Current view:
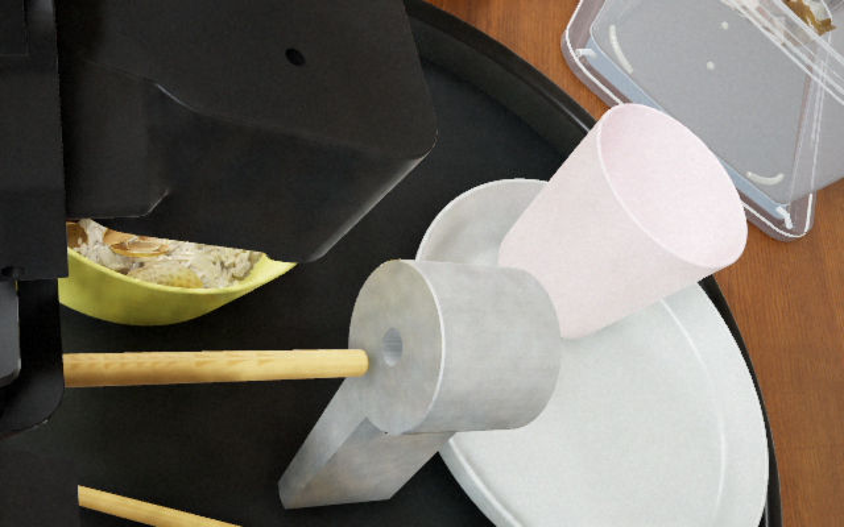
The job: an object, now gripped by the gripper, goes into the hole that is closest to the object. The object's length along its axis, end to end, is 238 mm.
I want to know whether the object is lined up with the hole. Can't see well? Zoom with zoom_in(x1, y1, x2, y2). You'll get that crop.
zoom_in(290, 260, 480, 450)
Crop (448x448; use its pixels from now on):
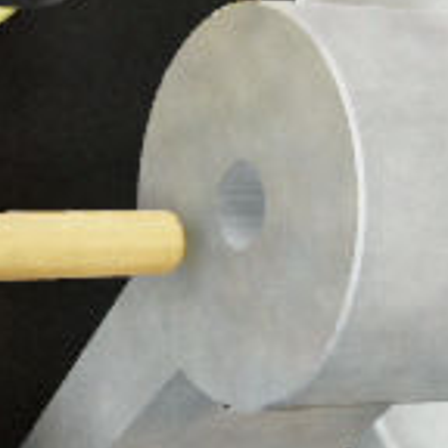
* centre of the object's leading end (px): (175, 242)
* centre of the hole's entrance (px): (240, 204)
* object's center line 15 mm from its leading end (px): (53, 245)
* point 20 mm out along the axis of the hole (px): (91, 203)
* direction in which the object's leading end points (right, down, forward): [0.87, 0.03, 0.49]
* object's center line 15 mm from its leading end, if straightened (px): (58, 242)
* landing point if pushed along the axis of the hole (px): (251, 241)
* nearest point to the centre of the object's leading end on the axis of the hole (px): (164, 203)

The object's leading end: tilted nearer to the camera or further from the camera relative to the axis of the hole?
nearer

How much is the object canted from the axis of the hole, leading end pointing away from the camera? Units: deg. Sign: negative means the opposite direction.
-5

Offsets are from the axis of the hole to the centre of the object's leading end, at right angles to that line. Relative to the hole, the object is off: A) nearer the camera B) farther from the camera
A

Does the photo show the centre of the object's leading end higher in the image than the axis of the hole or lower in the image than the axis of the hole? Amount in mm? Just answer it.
lower, 4.4 mm
